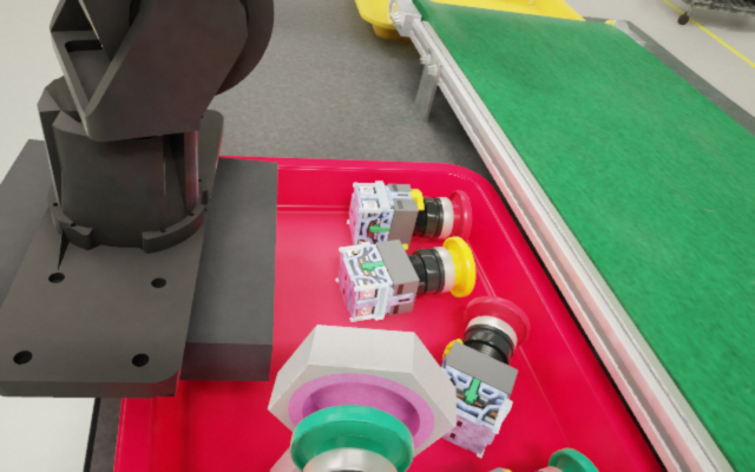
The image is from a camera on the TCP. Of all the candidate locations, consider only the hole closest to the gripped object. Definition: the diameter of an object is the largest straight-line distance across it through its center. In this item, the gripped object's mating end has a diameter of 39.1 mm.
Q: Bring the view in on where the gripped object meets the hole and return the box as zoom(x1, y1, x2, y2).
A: zoom(260, 262, 470, 472)
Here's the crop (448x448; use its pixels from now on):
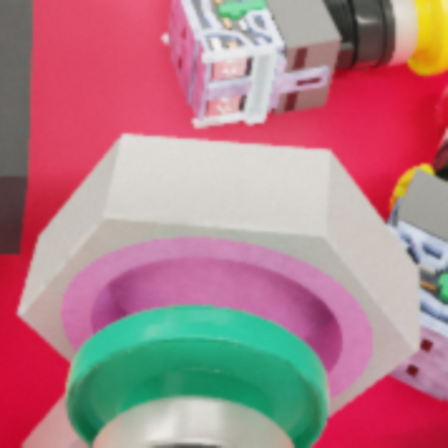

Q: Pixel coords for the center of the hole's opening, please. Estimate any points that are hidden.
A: (215, 334)

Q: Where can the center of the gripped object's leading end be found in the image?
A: (199, 366)

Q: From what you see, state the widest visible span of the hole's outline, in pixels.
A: 253 px

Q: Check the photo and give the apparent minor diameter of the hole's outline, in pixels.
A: 142 px

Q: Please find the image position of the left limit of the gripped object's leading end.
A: (83, 358)

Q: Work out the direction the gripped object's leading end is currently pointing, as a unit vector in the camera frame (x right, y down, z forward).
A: [0.02, -0.62, 0.79]

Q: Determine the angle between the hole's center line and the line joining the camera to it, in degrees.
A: 58 deg

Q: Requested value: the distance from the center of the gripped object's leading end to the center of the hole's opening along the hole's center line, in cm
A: 1.08 cm

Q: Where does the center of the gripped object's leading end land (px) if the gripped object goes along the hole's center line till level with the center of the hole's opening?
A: (208, 305)

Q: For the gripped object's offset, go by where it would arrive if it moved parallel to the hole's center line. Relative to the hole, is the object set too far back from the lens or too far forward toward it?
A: Too far forward toward the lens, 7.8 mm.

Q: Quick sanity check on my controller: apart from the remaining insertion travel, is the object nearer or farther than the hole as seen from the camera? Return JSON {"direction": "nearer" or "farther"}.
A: {"direction": "nearer"}

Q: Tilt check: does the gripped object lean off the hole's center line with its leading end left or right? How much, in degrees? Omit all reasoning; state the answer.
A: left, 4 deg

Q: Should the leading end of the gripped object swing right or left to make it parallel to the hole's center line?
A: right

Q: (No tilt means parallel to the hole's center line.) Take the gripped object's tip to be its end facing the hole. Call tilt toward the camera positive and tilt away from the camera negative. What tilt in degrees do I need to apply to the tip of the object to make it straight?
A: +2°
